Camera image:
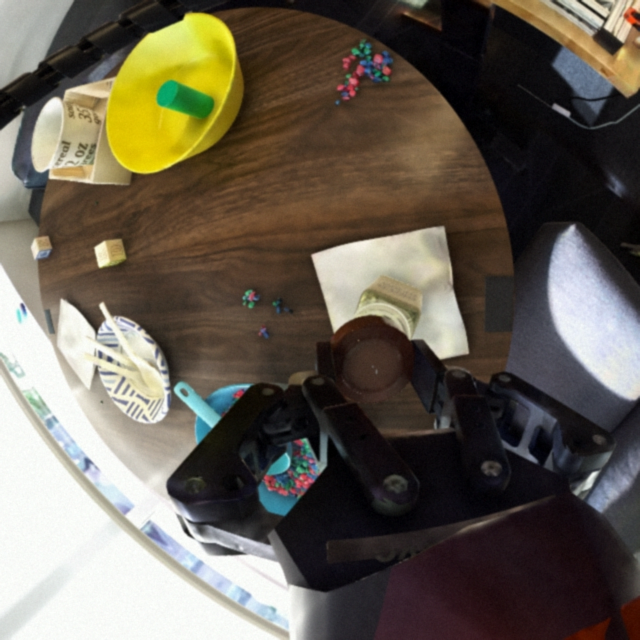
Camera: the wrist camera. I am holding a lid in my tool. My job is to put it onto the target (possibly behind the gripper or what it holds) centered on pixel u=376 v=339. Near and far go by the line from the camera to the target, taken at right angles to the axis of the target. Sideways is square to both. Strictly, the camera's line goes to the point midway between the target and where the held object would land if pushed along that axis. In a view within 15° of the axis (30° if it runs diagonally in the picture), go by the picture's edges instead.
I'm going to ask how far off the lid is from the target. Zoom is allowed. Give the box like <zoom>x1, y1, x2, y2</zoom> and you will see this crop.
<zoom>330, 310, 460, 440</zoom>
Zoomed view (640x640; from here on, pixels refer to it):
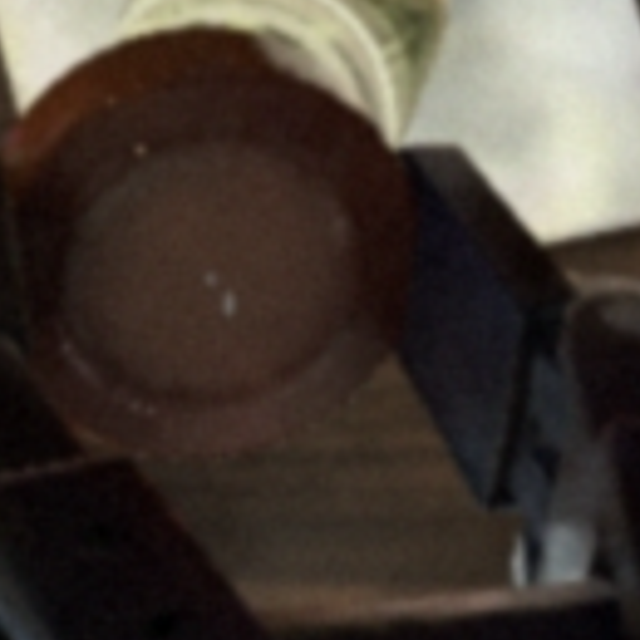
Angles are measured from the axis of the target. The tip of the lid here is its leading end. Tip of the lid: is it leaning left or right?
Left.
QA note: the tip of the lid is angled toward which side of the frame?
Left
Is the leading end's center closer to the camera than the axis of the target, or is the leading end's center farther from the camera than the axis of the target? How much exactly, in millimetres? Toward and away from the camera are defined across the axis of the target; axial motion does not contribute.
0.1 mm farther
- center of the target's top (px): [228, 147]
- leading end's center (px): [192, 225]
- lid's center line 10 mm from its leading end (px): [207, 268]
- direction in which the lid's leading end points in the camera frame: [-0.02, -0.33, 0.94]
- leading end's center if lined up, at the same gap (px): [190, 223]
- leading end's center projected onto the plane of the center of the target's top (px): [230, 148]
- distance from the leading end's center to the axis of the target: 0.2 mm
